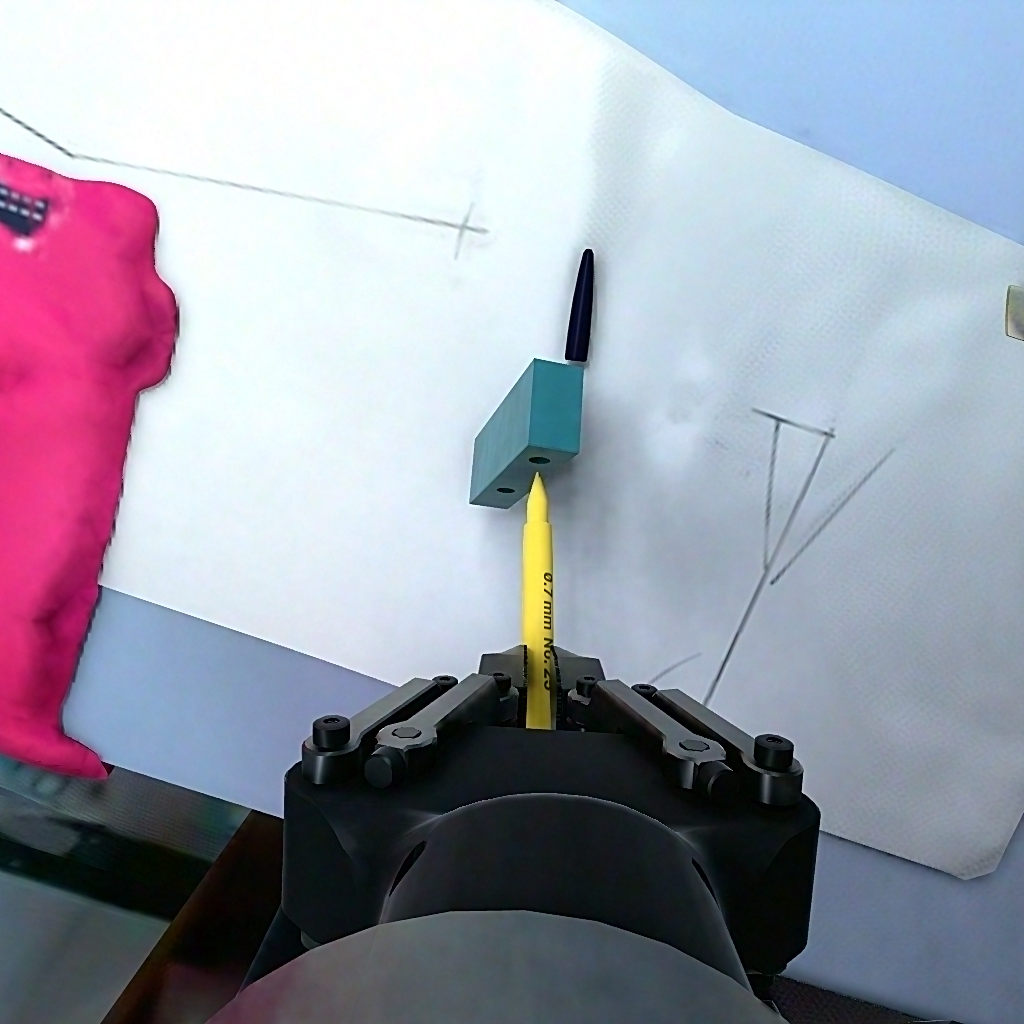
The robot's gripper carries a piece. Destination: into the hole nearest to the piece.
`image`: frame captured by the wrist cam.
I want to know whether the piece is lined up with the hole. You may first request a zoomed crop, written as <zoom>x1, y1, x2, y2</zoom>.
<zoom>490, 440, 610, 560</zoom>
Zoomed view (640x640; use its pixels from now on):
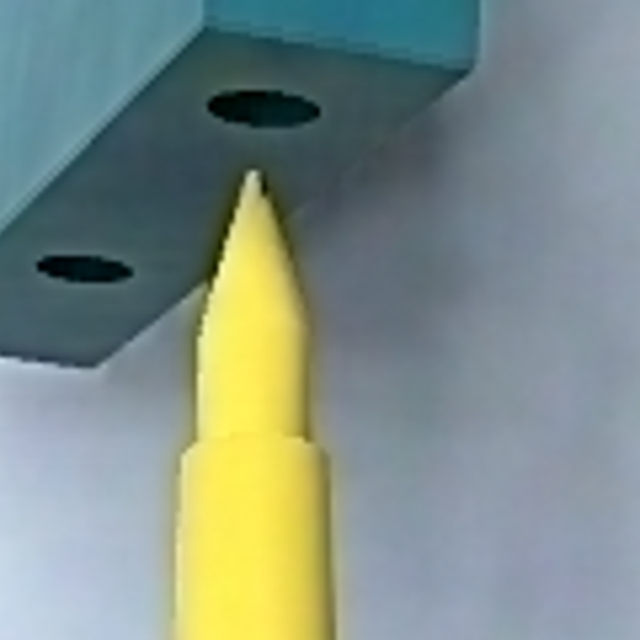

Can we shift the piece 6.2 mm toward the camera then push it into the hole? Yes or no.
No. Tilt the piece's tail end 3.5 deg left and 10.0 deg away from the camera, pivoting on its leading end. Then make that move, and push it straight in.

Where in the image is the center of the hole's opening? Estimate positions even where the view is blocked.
(263, 109)

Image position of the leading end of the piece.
(255, 169)

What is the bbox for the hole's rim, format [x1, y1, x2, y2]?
[206, 91, 320, 126]

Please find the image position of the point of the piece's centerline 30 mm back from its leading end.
(255, 573)

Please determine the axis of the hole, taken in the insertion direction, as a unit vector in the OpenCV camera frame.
[0.07, -0.97, 0.24]

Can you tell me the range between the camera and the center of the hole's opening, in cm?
25.5 cm

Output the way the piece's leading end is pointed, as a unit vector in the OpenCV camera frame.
[0.01, -0.92, 0.40]

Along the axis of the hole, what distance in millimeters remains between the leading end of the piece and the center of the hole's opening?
2.4 mm

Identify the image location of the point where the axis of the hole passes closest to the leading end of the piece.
(261, 142)

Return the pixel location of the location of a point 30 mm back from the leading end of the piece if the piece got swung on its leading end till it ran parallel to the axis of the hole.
(226, 593)

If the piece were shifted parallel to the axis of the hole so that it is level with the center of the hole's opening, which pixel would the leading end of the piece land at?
(257, 136)
